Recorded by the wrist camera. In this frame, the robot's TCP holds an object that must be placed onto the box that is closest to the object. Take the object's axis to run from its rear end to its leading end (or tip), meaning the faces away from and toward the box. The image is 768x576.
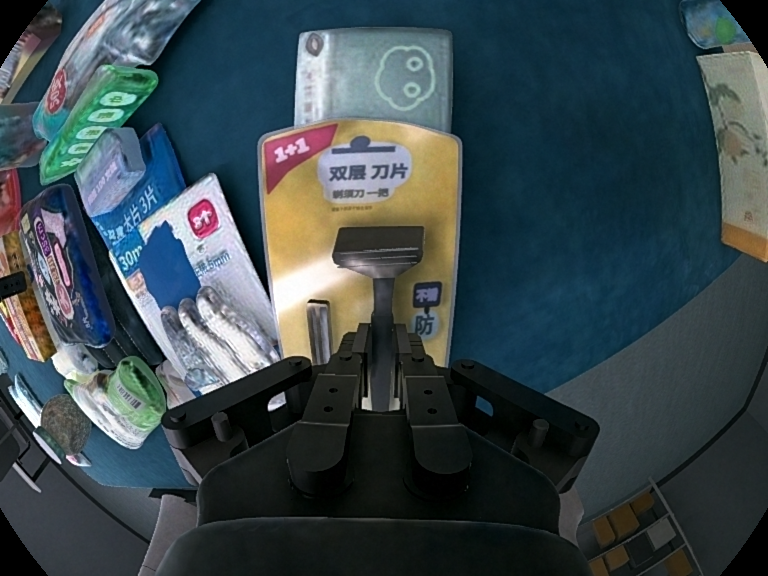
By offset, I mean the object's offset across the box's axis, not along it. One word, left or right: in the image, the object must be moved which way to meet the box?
right
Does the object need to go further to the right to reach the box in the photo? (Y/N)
Y
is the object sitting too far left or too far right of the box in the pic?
too far left
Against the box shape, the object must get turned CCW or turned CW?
CW
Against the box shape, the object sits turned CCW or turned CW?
CCW
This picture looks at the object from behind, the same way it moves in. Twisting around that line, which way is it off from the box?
Counterclockwise.
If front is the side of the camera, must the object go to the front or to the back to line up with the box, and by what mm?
To the front, 8.4 mm.
